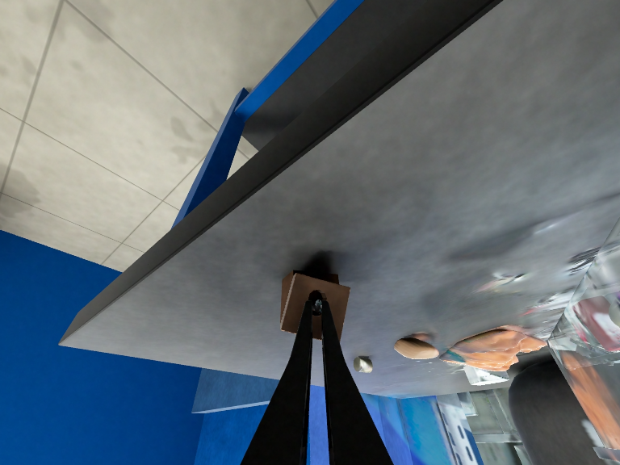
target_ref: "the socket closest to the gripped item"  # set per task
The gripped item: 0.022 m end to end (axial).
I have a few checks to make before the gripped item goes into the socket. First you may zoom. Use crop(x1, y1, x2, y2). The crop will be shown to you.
crop(260, 250, 360, 350)
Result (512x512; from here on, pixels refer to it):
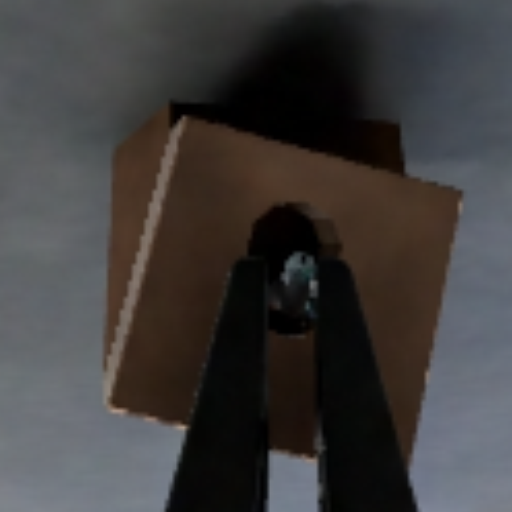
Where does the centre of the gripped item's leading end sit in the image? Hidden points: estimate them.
[291, 307]
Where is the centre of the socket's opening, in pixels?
[295, 248]
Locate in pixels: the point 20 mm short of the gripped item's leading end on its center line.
[300, 273]
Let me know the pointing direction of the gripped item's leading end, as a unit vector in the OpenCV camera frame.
[-0.02, 0.47, 0.88]
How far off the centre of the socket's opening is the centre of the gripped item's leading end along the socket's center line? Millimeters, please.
Hard to tell from nearly end-on: probably 0 to 12 mm. A look from the side would settle it.
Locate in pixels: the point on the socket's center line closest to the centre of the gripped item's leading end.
[305, 249]
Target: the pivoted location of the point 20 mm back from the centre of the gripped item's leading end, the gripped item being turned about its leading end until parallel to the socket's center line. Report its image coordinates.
[326, 320]
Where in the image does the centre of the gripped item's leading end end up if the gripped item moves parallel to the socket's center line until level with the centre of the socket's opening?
[281, 304]
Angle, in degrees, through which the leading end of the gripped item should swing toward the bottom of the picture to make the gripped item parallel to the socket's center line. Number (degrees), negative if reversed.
-13
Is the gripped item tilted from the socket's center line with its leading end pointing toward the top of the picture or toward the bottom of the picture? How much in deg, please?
Down, 13°
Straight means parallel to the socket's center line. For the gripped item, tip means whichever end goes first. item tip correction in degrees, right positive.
-7
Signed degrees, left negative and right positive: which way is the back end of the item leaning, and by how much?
-7°
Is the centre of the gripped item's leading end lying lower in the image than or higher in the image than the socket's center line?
Lower
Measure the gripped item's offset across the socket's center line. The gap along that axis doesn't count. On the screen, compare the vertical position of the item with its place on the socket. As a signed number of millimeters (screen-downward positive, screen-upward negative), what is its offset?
+6.3 mm
